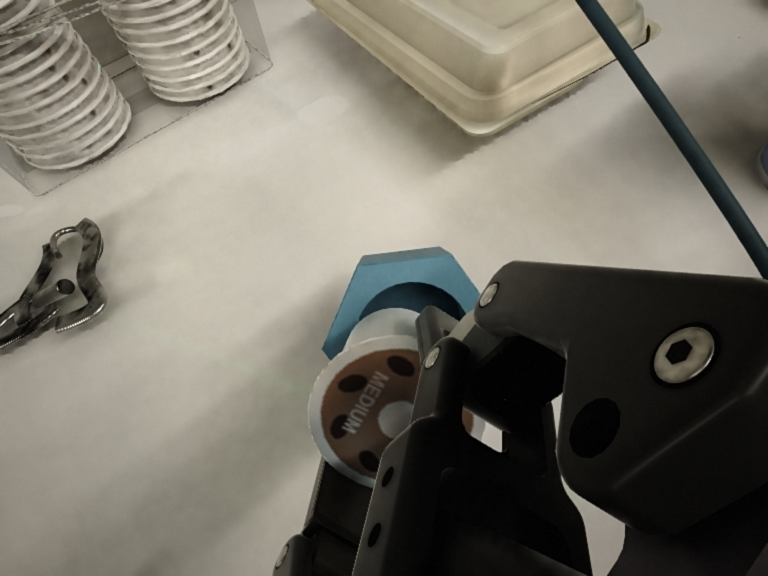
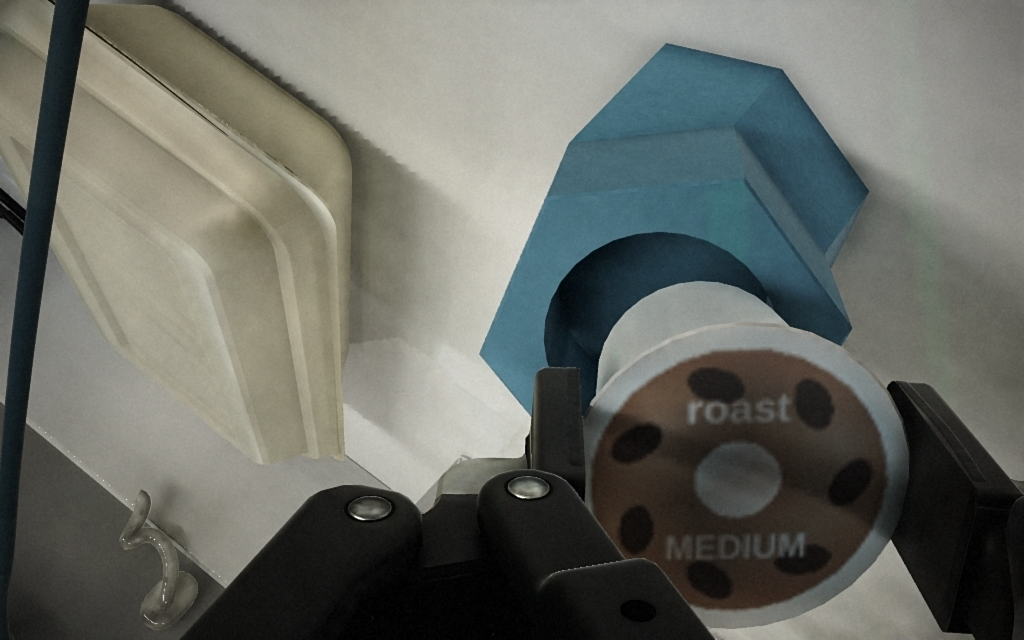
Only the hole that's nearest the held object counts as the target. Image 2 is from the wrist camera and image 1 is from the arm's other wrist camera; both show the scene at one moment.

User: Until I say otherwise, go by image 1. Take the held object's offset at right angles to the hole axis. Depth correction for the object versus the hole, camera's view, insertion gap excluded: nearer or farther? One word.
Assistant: nearer
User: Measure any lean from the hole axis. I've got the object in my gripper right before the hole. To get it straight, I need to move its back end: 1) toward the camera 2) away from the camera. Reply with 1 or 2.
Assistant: 1
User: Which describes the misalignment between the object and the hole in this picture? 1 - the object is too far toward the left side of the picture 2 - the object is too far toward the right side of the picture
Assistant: 1
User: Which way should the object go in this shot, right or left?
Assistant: It should go right.
